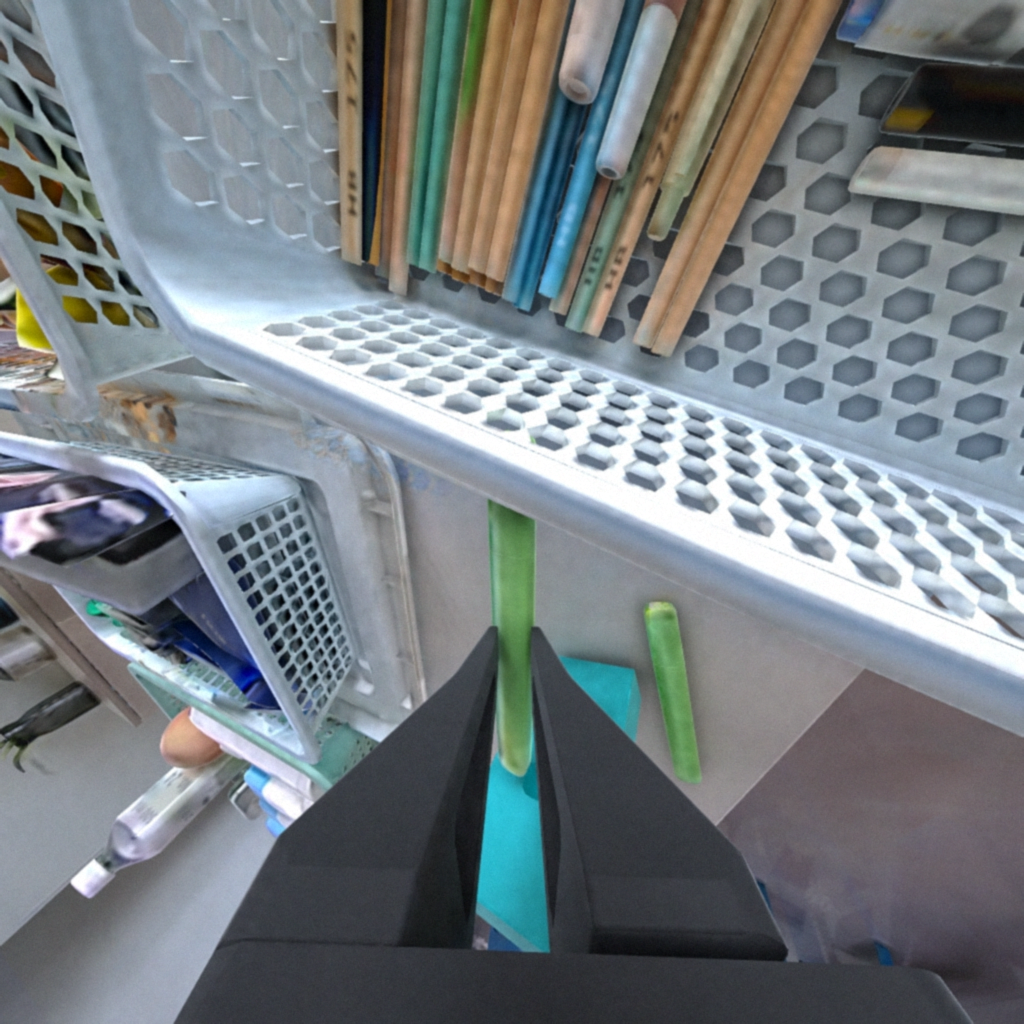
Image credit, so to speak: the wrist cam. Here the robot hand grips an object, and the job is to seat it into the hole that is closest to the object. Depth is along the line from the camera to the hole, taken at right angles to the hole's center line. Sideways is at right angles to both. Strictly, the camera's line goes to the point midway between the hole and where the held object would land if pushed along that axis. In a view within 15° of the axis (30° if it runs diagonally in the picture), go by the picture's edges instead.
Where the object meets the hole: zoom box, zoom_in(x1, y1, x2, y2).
zoom_in(430, 700, 620, 890)
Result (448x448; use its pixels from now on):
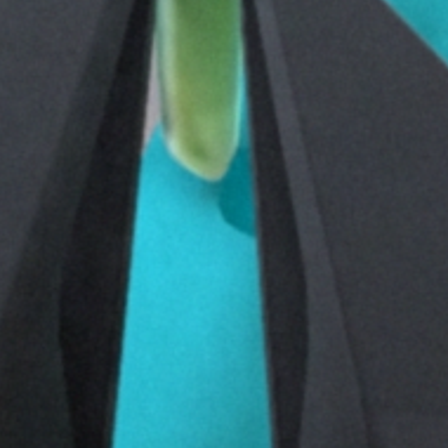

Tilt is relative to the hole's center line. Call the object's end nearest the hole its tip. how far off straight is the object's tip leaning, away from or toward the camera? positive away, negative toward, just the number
+7°
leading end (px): (200, 150)
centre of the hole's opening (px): (267, 193)
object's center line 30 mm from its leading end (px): (198, 38)
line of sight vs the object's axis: 31°
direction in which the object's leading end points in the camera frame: [0.01, 0.94, 0.34]
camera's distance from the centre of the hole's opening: 19.1 cm
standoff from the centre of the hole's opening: 17.9 mm
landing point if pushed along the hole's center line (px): (227, 207)
